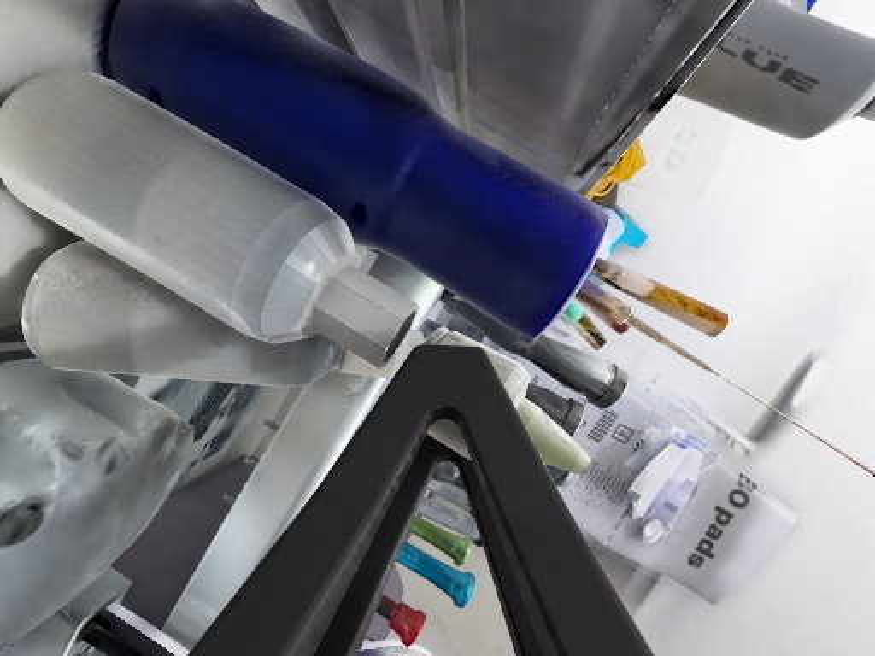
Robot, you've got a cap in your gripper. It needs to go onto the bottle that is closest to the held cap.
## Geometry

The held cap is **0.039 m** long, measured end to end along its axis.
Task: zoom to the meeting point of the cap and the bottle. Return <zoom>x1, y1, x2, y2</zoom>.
<zoom>310, 180, 700, 570</zoom>
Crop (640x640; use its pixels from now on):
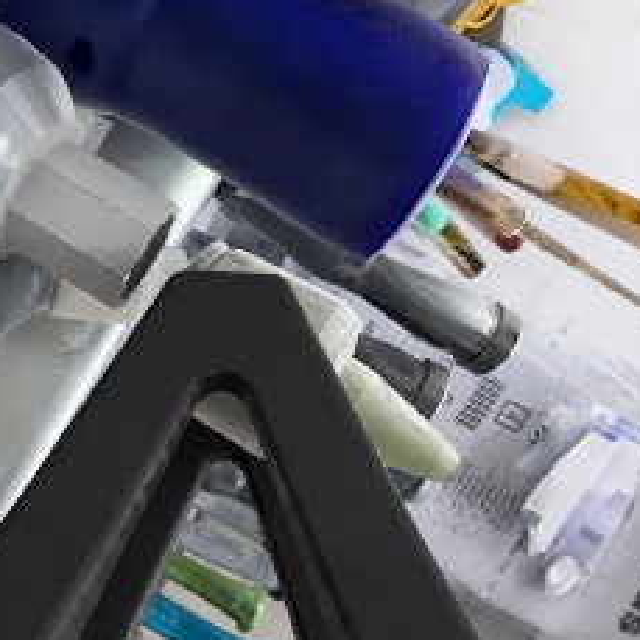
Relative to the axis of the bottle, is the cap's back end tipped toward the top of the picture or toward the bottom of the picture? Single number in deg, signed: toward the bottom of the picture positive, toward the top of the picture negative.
-2
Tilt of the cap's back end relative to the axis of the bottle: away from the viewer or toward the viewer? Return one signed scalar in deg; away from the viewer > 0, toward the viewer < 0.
-15
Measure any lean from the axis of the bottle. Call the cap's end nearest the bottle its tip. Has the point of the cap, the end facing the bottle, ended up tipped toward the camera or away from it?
Away from it
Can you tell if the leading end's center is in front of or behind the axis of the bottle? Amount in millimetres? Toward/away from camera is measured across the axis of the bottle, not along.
Hard to tell from this view: somewhere between 4.0 mm in front and 9.0 mm behind. I'd look again from closer, or from another side.
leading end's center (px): (187, 313)
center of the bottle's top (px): (148, 257)
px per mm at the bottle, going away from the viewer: 1.0
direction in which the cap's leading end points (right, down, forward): [-0.85, -0.43, 0.31]
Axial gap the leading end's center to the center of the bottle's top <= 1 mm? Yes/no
no
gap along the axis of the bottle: 8.9 mm
